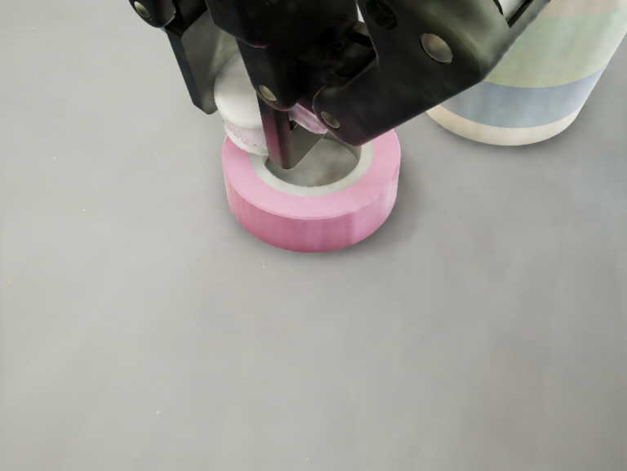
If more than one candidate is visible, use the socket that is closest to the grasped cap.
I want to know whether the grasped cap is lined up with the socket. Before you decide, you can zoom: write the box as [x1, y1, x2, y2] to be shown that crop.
[150, 0, 480, 330]
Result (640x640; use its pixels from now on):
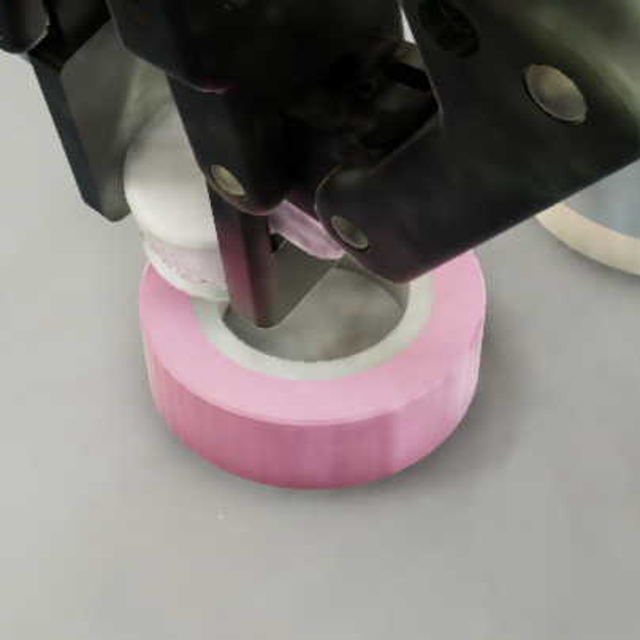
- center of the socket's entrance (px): [312, 288]
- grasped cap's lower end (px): [231, 219]
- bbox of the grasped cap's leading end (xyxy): [141, 138, 321, 302]
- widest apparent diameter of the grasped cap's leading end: 183 px
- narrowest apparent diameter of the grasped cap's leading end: 160 px
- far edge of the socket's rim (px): [307, 220]
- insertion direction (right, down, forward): [0.01, 0.62, 0.79]
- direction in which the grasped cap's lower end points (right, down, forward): [0.12, 0.31, 0.94]
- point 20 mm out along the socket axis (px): [310, 186]
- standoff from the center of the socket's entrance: 5.2 mm
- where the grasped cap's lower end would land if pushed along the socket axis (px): [233, 244]
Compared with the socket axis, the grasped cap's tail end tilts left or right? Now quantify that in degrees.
8 degrees left
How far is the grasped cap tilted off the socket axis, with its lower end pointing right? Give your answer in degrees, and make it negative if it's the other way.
8
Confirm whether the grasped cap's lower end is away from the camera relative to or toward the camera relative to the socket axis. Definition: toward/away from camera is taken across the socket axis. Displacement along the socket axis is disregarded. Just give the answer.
away
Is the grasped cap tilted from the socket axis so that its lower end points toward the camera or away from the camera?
away
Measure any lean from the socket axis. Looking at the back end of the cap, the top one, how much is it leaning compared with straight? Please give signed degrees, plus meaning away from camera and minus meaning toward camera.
-19°
